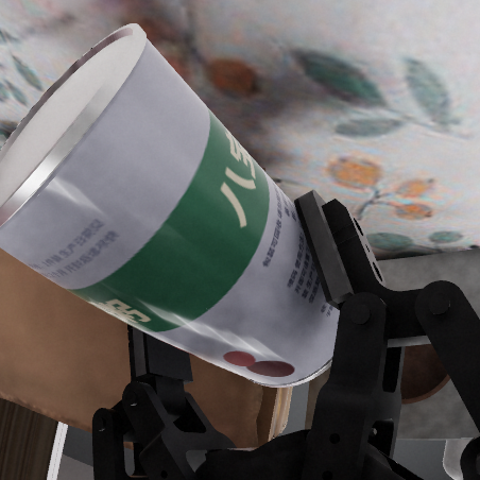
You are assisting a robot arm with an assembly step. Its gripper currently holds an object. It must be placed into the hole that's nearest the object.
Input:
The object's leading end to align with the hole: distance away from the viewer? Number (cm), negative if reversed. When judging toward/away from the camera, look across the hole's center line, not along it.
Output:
-1.84
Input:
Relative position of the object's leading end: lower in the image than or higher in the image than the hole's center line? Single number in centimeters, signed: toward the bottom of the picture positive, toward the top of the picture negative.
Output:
1.09
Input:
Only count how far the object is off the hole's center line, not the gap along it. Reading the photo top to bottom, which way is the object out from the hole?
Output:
Toward the bottom
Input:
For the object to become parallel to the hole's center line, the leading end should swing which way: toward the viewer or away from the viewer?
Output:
away
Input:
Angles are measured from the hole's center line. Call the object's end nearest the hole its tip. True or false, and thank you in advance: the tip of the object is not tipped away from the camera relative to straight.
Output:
True
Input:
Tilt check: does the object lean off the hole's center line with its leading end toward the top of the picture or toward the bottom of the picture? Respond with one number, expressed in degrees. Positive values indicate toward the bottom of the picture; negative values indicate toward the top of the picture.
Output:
5
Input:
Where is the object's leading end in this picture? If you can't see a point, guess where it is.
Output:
[287, 312]
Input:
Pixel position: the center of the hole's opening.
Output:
[404, 347]
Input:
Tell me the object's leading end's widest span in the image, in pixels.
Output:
154
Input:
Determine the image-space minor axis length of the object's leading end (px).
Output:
123
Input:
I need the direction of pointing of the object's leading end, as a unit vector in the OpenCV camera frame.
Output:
[0.51, 0.60, 0.62]
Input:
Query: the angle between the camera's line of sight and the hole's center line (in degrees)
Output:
15
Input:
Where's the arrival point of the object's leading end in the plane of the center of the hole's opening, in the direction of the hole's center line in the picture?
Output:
[372, 350]
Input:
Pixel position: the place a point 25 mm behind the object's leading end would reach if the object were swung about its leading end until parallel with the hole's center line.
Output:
[254, 295]
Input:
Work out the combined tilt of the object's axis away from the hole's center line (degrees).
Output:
8
